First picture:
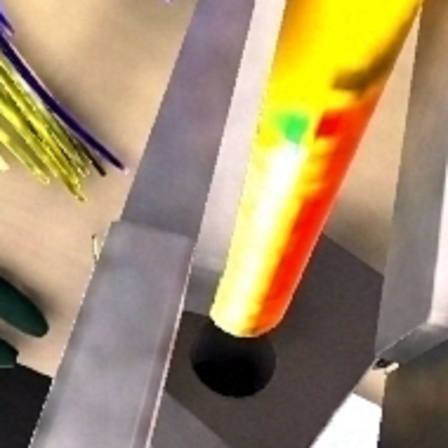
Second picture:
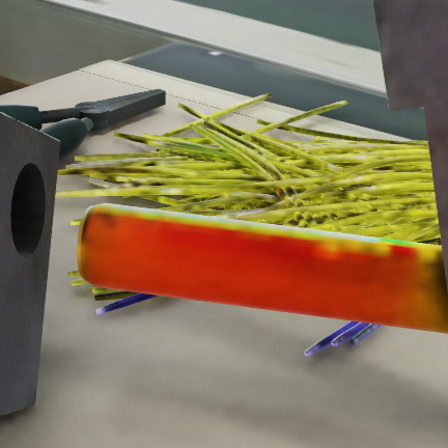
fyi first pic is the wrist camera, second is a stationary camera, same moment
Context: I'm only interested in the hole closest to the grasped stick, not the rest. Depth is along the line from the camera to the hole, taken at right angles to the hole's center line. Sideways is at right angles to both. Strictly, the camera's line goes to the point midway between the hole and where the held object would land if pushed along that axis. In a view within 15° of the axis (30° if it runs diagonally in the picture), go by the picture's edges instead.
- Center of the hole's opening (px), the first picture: (232, 356)
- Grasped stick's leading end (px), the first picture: (242, 303)
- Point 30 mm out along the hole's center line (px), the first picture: (259, 281)
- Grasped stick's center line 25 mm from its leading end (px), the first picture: (266, 235)
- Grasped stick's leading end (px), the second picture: (89, 244)
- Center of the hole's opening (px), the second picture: (28, 210)
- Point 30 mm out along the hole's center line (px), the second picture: (174, 231)
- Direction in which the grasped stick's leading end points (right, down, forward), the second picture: [-0.99, -0.14, 0.07]
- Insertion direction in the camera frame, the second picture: [-0.99, -0.16, 0.06]
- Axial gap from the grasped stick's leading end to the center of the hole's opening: 11.9 mm
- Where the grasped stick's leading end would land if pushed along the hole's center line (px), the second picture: (33, 235)
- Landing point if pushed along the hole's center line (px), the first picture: (233, 331)
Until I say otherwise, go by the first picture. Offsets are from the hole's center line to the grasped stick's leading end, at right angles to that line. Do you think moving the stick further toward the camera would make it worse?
No
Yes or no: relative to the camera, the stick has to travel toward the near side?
Yes
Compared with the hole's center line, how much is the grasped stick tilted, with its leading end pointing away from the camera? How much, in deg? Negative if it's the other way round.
1
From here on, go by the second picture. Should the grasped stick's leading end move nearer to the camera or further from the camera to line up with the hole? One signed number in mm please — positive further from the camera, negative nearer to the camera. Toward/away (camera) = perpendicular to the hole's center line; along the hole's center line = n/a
-3.5
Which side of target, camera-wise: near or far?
Far.
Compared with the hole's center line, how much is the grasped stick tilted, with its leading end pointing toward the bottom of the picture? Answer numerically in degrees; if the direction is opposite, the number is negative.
1
